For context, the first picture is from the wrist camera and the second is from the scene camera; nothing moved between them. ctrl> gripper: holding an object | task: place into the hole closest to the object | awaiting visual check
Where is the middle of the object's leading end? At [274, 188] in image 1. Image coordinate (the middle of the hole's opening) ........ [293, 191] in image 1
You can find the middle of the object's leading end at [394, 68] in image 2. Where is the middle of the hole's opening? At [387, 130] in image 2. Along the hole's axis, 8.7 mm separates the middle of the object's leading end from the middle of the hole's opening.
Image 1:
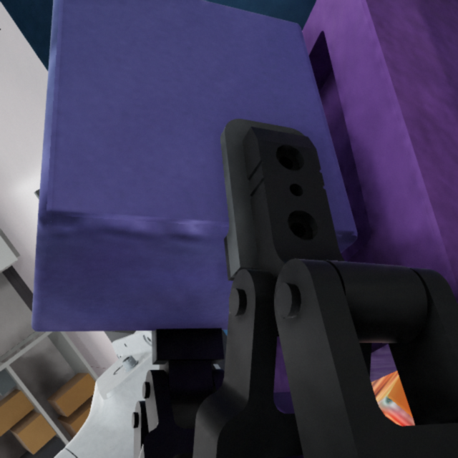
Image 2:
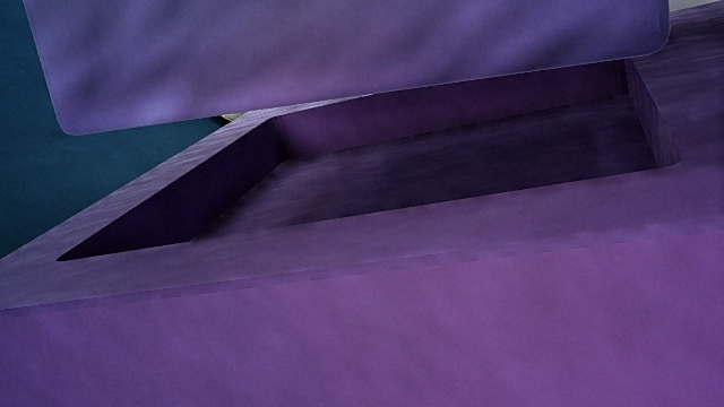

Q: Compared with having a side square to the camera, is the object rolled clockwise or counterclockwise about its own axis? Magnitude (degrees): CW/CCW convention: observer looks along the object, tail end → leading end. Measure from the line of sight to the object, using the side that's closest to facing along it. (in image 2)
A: clockwise, 16°
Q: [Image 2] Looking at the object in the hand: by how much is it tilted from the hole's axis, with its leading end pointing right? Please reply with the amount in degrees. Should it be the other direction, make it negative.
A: -5
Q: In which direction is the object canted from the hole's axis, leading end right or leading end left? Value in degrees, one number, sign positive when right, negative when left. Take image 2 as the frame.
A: -5
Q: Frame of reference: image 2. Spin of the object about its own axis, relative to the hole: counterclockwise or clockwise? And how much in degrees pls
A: clockwise, 1°
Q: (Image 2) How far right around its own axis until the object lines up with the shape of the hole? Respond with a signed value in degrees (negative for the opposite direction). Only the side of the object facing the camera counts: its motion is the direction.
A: 1
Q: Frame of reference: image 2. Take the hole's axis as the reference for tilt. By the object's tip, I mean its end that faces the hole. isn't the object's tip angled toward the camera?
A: yes
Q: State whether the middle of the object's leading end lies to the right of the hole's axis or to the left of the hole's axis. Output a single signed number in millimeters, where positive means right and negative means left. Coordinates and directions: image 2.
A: 3.5
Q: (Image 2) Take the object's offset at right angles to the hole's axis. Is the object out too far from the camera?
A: Yes
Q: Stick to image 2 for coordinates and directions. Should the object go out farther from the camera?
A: No
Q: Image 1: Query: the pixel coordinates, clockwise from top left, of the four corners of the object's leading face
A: [304, 24], [364, 240], [248, 330], [224, 160]
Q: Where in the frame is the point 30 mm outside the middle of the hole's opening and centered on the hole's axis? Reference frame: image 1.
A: [207, 181]
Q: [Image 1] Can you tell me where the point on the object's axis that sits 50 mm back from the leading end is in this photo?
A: [117, 172]
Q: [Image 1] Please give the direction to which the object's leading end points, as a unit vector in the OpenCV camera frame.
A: [0.93, 0.06, 0.37]
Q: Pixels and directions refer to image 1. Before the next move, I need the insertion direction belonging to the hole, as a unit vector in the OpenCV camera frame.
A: [0.96, 0.09, 0.26]
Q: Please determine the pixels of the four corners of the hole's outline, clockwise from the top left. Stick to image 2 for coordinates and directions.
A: [49, 263], [270, 117], [620, 38], [686, 163]
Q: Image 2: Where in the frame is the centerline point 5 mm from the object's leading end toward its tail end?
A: [389, 36]
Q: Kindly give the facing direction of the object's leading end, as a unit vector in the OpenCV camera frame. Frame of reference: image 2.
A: [0.17, 0.95, 0.26]
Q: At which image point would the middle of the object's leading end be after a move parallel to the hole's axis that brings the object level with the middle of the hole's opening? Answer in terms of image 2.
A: [407, 121]
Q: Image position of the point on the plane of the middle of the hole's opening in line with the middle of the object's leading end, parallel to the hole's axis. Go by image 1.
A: [299, 191]
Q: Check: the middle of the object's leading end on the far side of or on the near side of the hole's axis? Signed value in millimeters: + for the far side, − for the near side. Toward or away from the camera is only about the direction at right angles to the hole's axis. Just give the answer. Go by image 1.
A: -4.5
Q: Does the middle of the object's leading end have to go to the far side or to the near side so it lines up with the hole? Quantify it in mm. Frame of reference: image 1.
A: far side, 4.5 mm
